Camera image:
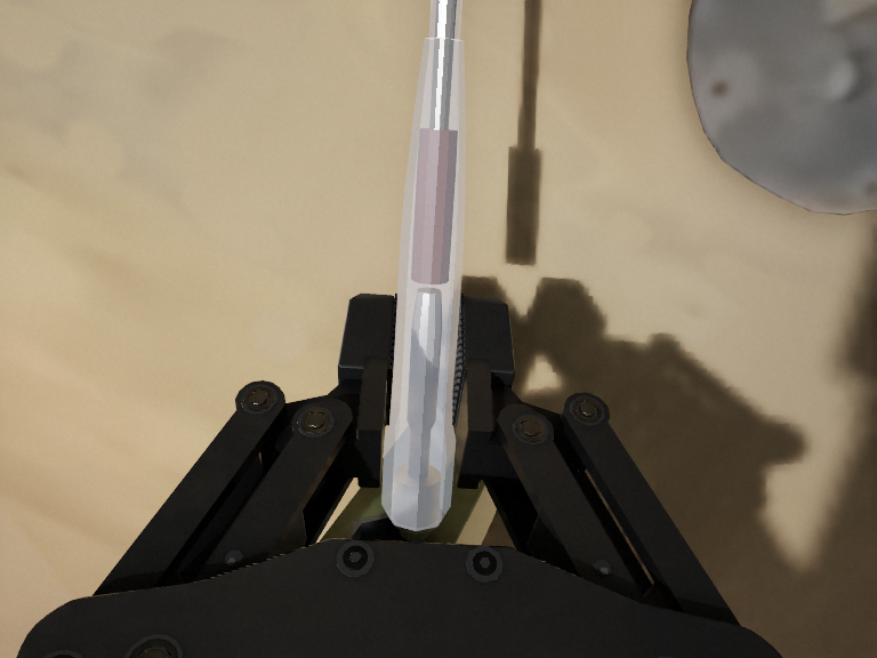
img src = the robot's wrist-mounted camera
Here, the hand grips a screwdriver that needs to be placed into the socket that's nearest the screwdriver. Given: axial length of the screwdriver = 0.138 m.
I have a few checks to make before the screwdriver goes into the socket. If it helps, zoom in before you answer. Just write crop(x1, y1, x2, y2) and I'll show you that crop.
crop(220, 280, 540, 600)
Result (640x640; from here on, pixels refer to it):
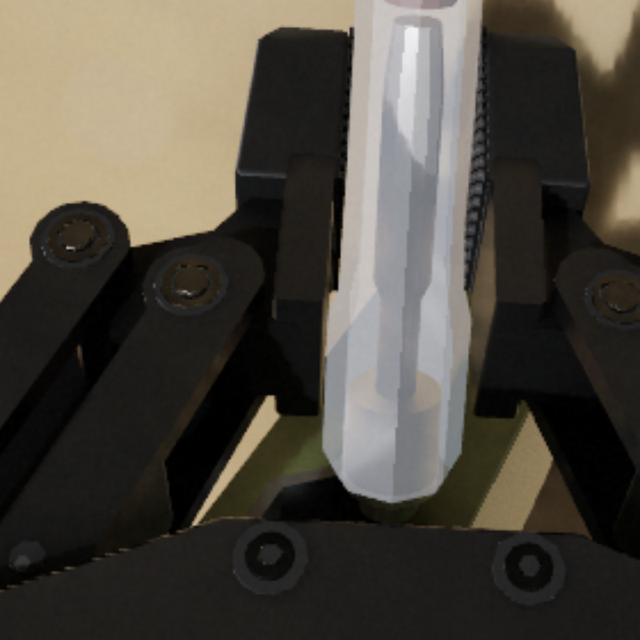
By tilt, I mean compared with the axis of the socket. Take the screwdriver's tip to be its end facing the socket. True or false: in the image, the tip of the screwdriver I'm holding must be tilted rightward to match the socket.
False
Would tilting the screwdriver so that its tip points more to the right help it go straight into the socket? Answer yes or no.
no
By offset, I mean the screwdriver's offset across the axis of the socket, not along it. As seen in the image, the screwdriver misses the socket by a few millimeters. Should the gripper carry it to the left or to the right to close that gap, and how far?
To the left, 5.5 mm
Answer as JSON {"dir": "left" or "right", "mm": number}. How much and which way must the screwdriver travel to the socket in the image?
{"dir": "left", "mm": 5.5}
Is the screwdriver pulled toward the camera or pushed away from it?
pushed
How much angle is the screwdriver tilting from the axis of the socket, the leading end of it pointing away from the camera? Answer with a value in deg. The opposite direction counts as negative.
-8
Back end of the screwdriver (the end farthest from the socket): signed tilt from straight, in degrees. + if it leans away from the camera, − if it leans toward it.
8°
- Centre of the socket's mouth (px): x=331, y=527
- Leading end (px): x=388, y=509
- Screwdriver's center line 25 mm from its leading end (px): x=401, y=290
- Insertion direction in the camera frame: [-0.12, 0.89, 0.45]
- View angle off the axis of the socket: 46 deg
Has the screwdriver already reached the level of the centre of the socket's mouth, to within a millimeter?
Yes
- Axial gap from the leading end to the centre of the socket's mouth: 0.9 mm
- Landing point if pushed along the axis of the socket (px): x=387, y=516
